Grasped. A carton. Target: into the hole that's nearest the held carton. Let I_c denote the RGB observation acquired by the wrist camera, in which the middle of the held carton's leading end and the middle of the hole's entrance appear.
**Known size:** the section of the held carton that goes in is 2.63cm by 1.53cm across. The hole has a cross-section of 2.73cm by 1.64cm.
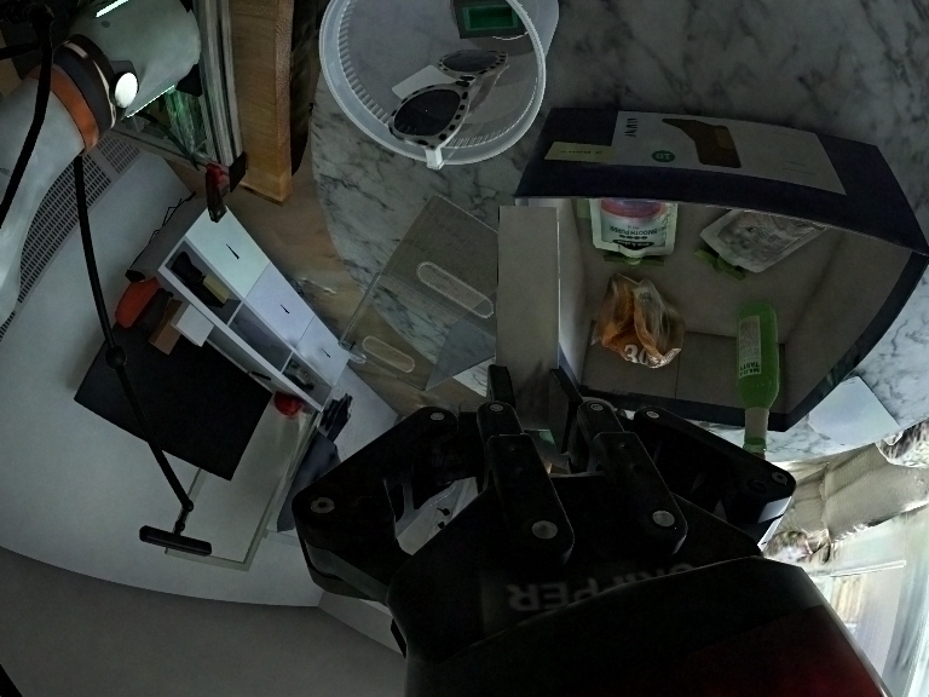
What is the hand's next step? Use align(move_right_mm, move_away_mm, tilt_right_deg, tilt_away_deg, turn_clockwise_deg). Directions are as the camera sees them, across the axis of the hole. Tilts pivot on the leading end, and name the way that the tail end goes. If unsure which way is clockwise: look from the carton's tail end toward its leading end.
align(-9.3, -10.1, 3, -3, -3)
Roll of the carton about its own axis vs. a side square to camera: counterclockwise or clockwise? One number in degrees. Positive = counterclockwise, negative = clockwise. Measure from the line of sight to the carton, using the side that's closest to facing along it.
-5
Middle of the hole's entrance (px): (490, 17)
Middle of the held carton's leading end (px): (527, 212)
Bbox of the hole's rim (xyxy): [466, 6, 513, 28]
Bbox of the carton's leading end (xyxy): [498, 204, 558, 220]
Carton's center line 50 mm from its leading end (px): (527, 320)
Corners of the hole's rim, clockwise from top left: (466, 9), (512, 6), (513, 26), (469, 28)
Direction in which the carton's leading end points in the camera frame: [0.03, -1.00, 0.08]
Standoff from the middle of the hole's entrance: 140 mm
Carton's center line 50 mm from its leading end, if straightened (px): (533, 318)
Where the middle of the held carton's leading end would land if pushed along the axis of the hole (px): (507, 28)
